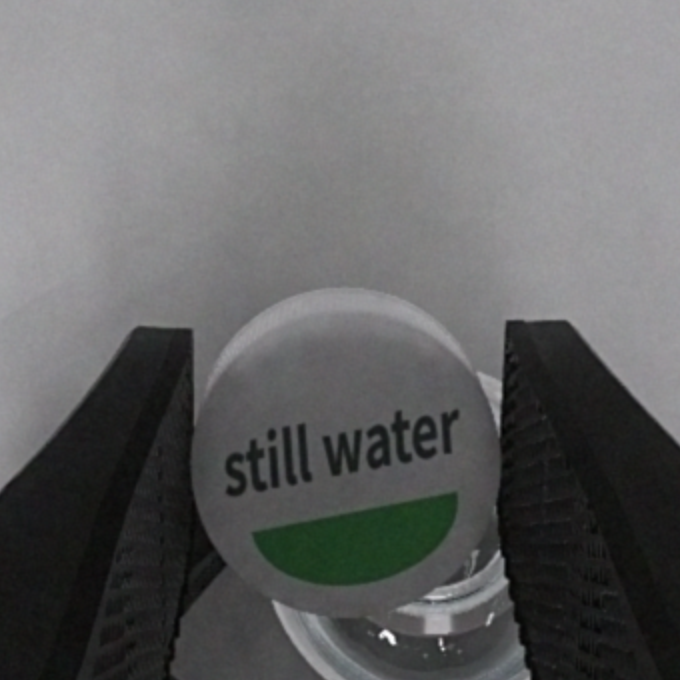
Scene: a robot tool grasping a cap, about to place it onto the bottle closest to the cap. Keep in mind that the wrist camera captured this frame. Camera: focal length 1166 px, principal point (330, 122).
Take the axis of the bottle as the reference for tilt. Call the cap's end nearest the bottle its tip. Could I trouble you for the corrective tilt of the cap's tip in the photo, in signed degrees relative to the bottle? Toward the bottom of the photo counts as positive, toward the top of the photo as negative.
+26°
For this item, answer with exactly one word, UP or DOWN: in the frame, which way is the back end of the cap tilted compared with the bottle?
DOWN
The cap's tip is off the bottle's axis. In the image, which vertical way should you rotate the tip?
Down
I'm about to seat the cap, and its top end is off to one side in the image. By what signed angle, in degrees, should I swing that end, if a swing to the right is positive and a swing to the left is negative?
-5°
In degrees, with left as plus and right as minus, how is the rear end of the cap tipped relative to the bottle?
-5°
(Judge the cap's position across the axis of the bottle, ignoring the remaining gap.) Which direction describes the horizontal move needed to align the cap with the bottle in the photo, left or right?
Right
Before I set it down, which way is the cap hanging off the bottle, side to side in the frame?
Left
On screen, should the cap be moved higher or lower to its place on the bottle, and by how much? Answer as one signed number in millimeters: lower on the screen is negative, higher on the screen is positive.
-4.5 mm
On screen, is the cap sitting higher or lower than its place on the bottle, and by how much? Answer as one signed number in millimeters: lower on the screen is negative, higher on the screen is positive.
+4.5 mm
